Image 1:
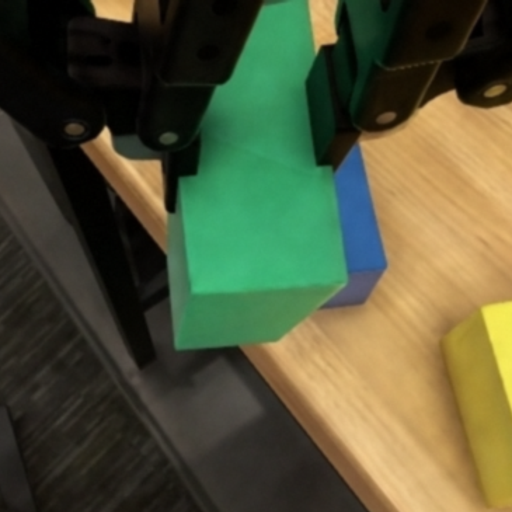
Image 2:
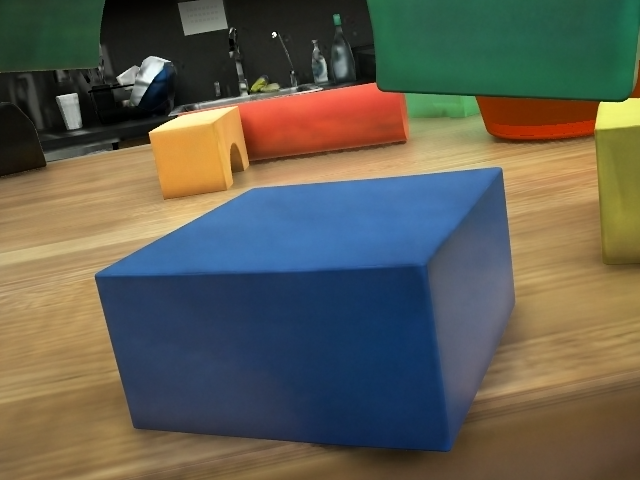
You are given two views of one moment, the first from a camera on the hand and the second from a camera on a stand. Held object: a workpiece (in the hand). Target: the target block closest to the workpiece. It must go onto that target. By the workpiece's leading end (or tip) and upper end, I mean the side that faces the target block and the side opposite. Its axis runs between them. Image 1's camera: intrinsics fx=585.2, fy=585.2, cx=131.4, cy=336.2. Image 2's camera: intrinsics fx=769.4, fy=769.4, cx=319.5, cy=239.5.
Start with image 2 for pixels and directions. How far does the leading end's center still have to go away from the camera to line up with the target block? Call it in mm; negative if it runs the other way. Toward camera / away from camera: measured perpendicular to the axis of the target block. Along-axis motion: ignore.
26.3
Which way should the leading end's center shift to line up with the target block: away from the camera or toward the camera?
Away
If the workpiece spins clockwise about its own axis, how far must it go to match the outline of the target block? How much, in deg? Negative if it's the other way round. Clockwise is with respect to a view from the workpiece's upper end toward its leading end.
0
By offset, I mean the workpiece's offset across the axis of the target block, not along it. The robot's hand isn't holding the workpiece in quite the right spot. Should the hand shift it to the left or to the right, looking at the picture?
It should shift it to the right.
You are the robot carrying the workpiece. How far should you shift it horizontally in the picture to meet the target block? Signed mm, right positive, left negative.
+17.4 mm
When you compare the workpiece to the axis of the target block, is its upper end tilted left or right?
Right
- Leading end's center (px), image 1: x=206, y=151
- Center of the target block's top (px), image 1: x=280, y=201
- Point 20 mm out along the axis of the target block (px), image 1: x=286, y=173
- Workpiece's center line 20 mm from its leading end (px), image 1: x=211, y=122
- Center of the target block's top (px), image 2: x=316, y=215
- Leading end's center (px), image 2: x=206, y=77
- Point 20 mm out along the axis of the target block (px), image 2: x=301, y=131
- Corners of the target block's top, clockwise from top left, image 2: x=87, y=275, x=252, y=186, x=506, y=166, x=428, y=266
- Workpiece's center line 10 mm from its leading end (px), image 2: x=204, y=22
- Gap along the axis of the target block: 36.7 mm
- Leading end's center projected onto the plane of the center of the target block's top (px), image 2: x=243, y=260
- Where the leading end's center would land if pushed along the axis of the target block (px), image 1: x=207, y=204
